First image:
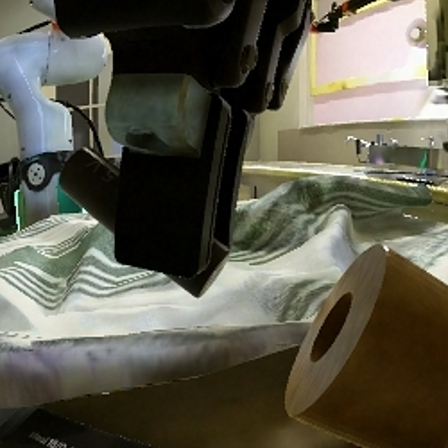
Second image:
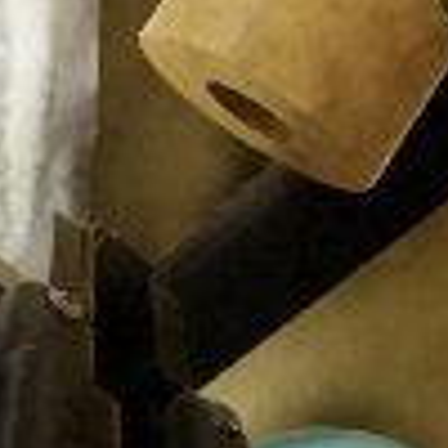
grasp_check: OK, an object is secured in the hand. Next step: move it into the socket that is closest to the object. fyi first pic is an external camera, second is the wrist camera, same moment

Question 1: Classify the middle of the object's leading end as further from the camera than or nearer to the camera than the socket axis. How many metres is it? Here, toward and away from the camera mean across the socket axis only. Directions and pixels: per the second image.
0.0035 m further

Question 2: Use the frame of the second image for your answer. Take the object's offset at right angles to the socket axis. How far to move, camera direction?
3.5 mm toward the camera.

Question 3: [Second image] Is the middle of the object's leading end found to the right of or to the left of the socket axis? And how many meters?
0.0060 m left

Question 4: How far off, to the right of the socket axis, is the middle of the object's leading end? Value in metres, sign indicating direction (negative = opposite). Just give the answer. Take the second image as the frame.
-0.0060

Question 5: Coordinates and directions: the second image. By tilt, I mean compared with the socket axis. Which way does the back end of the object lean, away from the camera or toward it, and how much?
Toward the camera, 6 degrees.
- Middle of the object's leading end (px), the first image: [217, 276]
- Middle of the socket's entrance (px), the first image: [330, 327]
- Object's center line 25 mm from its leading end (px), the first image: [138, 218]
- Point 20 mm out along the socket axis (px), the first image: [252, 283]
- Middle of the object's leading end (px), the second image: [121, 243]
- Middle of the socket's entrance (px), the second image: [252, 114]
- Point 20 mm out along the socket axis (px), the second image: [183, 219]
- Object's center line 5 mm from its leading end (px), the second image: [103, 269]
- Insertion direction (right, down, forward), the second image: [0.55, -0.82, 0.17]
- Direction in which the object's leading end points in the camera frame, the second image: [0.54, -0.80, 0.27]
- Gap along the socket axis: 0.0283 m
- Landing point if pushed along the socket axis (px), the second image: [219, 97]
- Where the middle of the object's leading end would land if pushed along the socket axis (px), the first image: [319, 333]

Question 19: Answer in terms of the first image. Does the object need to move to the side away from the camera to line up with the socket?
No

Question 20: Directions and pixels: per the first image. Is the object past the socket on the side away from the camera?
Yes
